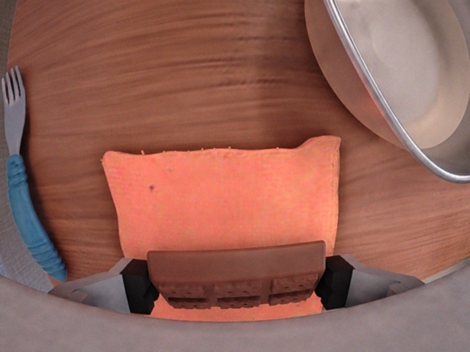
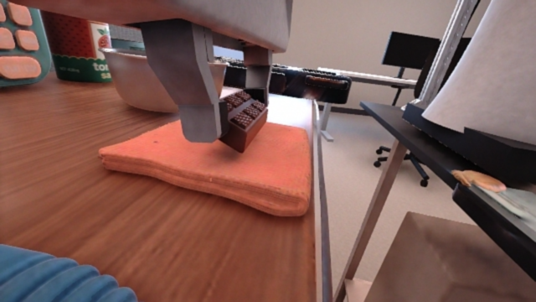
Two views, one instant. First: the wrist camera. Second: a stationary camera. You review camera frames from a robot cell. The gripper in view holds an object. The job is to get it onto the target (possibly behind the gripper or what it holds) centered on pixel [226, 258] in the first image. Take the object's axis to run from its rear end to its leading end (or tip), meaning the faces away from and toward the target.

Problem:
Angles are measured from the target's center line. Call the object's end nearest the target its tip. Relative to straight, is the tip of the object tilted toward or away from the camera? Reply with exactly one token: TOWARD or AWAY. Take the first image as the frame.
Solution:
TOWARD
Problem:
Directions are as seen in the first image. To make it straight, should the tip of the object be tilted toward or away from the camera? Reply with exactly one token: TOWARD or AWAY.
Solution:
AWAY
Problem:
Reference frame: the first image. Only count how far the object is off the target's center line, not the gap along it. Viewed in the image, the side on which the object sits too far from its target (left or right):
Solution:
Right
